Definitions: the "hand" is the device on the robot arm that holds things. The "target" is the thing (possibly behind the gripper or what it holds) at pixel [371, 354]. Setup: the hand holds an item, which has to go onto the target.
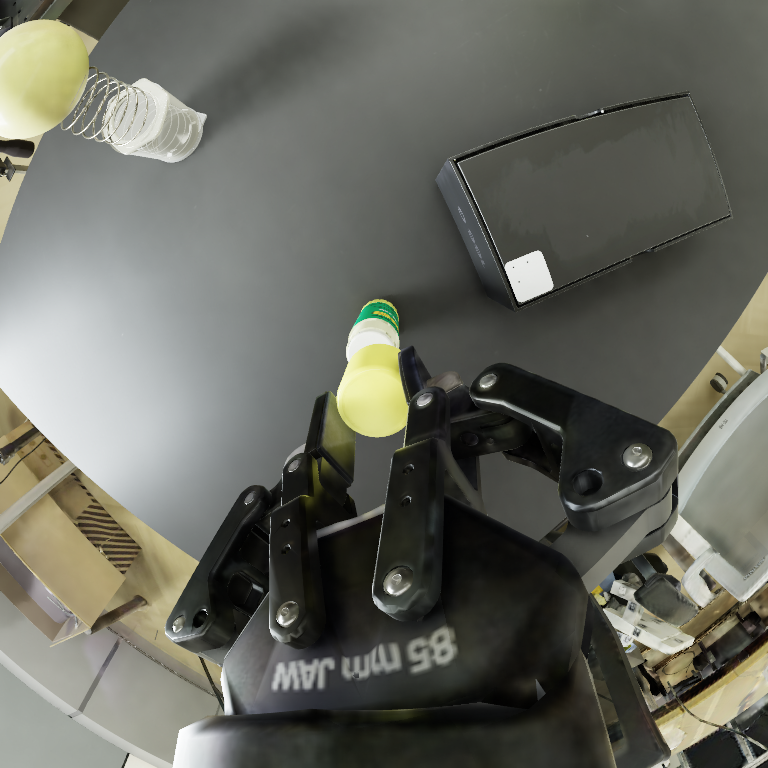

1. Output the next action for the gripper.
Swing the item's tail end 3° closer to the camera, pivoting on its leading end. Move the item 6.0 mm left and 1.3 mm closer to the camera. Then push it straight on.
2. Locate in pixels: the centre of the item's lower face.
(380,376)
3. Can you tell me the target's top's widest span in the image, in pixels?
48 px
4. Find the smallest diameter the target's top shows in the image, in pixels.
46 px
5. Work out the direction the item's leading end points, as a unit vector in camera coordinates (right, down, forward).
[0.05, -0.38, 0.92]
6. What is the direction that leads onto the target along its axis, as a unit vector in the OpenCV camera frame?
[0.03, -0.33, 0.94]
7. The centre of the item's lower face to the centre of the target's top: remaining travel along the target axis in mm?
28.3 mm
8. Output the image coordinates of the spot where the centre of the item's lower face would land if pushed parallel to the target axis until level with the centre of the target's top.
(382,359)
